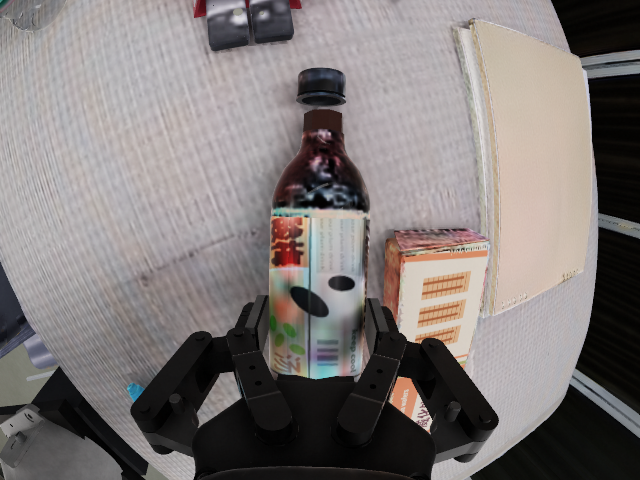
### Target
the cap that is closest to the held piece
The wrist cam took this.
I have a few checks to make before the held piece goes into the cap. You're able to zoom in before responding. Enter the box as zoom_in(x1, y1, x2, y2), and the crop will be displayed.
zoom_in(250, 60, 420, 230)
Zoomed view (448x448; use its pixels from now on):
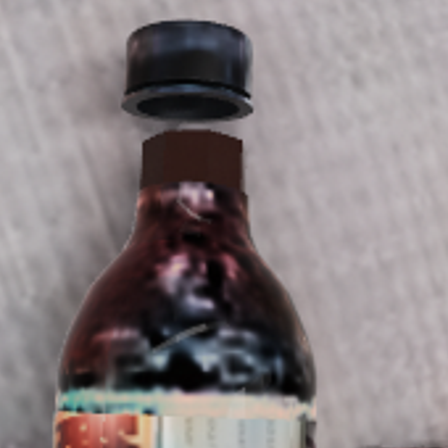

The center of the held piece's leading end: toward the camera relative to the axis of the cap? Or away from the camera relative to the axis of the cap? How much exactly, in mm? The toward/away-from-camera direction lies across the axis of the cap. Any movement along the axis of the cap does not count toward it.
Can't tell exactly from this view: somewhere between 5 mm toward and 6 mm away. A closer look or another angle would help.

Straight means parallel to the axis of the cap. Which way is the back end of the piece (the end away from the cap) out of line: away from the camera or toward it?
Toward it
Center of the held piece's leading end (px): x=195, y=146
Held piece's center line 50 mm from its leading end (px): x=188, y=352
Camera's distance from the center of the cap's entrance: 18.7 cm
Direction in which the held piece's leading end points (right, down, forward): [0.03, -1.00, -0.09]
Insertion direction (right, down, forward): [0.03, -0.97, -0.23]
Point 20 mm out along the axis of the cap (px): x=184, y=189
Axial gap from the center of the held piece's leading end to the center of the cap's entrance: 9 mm
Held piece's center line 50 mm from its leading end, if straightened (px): x=188, y=352
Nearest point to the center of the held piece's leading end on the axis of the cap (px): x=186, y=143
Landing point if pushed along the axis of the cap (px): x=196, y=111
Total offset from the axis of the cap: 4 mm
